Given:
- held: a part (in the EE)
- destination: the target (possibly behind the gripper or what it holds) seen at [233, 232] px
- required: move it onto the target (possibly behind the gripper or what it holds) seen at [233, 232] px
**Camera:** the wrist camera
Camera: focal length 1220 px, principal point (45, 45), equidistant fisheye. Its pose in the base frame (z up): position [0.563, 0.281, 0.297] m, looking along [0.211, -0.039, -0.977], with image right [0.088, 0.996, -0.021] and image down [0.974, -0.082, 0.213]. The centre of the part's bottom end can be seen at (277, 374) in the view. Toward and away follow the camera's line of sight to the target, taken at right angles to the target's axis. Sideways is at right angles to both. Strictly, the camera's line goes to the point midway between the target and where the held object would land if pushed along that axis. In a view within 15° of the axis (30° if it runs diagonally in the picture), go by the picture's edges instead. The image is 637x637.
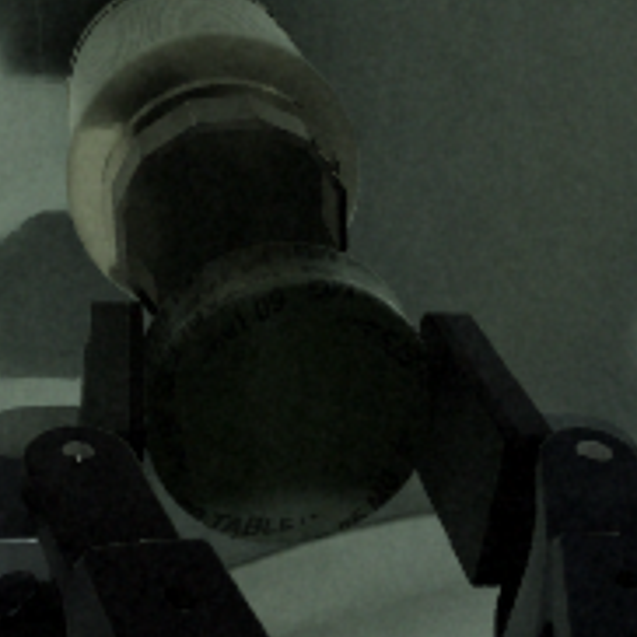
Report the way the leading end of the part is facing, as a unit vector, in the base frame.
[0.06, 0.01, -1.00]
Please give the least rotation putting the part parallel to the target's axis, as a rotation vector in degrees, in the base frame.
[0, 4, 0]
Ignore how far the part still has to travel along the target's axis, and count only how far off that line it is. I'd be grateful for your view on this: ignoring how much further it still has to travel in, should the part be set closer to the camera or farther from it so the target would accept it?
closer
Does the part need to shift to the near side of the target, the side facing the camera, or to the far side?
near
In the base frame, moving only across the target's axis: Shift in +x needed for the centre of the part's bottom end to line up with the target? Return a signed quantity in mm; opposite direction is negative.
-19.2
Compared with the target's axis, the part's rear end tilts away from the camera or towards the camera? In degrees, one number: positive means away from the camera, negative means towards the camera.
-3
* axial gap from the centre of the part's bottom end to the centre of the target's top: 7.1 mm
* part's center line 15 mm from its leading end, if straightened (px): (295, 427)
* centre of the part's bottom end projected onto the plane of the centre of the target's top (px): (270, 352)
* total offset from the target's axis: 19.8 mm
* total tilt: 4 degrees
